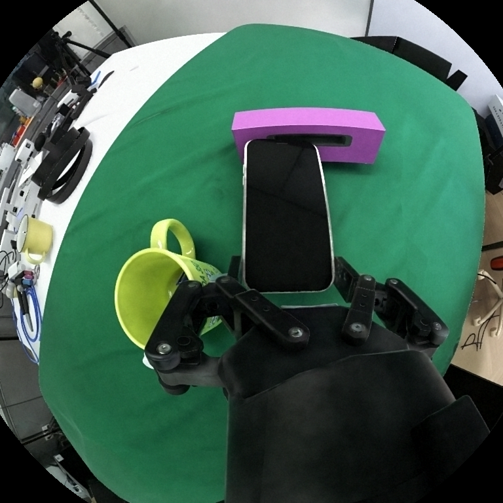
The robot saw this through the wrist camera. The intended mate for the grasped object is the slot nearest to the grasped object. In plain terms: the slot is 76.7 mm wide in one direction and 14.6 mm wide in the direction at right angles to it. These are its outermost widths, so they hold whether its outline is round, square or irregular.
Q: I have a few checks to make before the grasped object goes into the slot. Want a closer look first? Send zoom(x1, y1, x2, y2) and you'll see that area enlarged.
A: zoom(170, 100, 400, 330)
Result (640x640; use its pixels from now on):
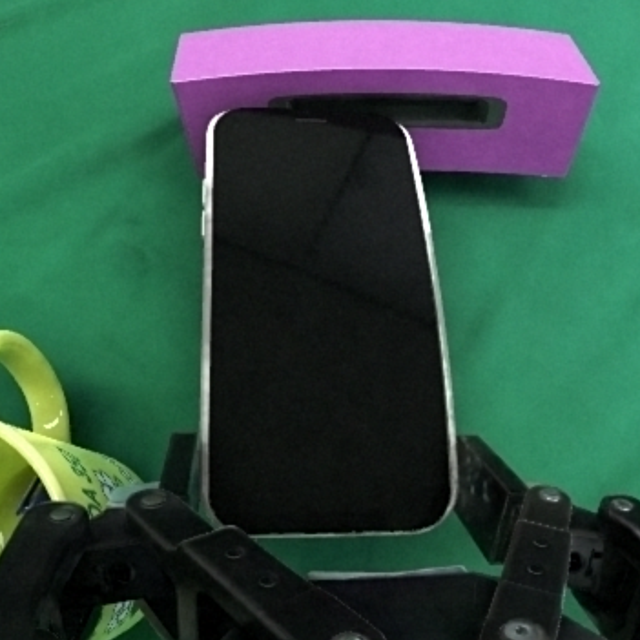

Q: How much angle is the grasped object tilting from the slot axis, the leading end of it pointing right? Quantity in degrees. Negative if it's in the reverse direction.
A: 0

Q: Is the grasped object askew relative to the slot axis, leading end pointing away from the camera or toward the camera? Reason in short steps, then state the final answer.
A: If it were straight, the grasped object would be seen about 38° from end-on
It's seen about 47° from end-on
Its tail end leans 47 - 38 = 9° away from the camera, so its leading end points toward the camera
=> toward

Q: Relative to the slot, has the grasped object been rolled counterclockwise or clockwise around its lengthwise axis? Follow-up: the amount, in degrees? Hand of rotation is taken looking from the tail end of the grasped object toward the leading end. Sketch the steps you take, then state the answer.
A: Across its leading end, its midline runs from (229, 114) to (384, 122)
Matched to the slot, that would run from (230, 122) to (386, 114)
So it's rolled about 9° clockwise
=> clockwise, 9 degrees

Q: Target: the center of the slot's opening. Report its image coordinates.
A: (389, 110)

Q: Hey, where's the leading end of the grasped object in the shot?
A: (308, 116)

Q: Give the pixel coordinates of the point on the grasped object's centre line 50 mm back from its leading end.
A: (317, 225)

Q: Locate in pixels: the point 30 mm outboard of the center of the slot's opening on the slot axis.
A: (400, 163)

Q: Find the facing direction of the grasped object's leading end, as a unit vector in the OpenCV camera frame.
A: [0.01, -0.97, 0.23]

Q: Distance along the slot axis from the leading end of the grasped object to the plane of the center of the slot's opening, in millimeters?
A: 2.0 mm

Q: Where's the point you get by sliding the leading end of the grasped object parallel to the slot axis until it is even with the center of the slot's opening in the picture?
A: (308, 113)

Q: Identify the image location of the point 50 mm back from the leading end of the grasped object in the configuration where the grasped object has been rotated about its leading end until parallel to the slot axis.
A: (313, 212)

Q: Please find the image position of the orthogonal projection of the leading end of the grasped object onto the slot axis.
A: (390, 113)

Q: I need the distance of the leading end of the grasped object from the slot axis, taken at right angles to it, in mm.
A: 30.7 mm
